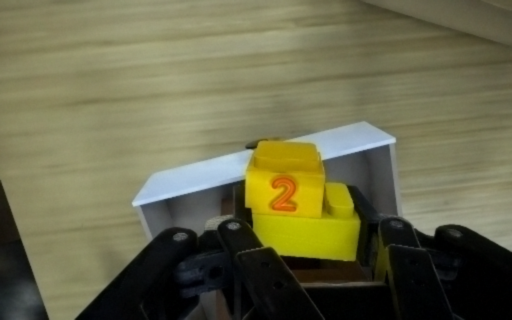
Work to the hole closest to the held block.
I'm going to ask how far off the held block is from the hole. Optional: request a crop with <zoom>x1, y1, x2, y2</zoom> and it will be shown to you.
<zoom>150, 60, 410, 320</zoom>
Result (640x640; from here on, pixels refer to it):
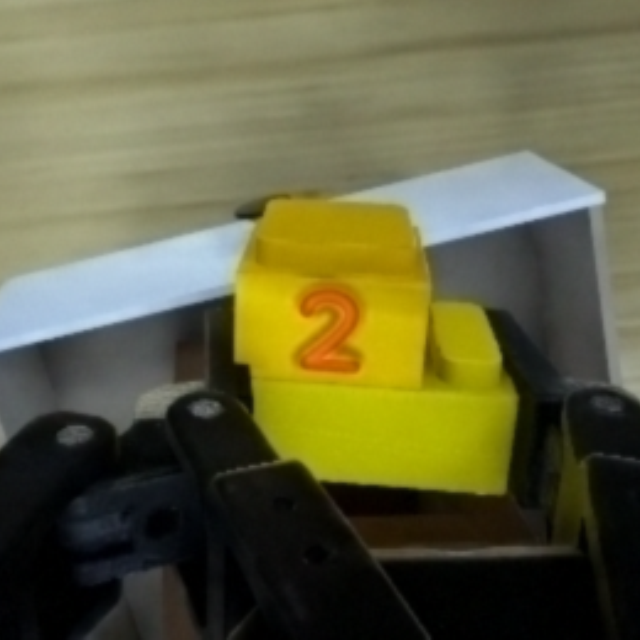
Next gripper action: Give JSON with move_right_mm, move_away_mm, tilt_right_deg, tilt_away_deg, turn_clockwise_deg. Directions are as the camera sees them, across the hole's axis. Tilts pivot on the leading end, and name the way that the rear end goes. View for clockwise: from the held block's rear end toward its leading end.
{"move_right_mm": -6.2, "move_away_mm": 18.6, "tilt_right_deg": 0, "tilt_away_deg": 1, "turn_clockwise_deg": -10}
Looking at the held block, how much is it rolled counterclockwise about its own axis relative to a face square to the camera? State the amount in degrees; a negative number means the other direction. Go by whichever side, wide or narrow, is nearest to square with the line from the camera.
3
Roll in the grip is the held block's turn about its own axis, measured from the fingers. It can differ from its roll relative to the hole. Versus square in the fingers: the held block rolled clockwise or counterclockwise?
Clockwise
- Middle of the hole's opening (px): (333, 469)
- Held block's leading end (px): (365, 437)
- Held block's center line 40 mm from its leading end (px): (380, 239)
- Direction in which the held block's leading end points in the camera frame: [-0.03, 0.95, 0.31]
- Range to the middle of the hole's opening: 19.1 cm
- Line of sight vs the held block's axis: 59°
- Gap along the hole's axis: 19.4 mm
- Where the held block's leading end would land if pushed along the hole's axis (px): (359, 523)
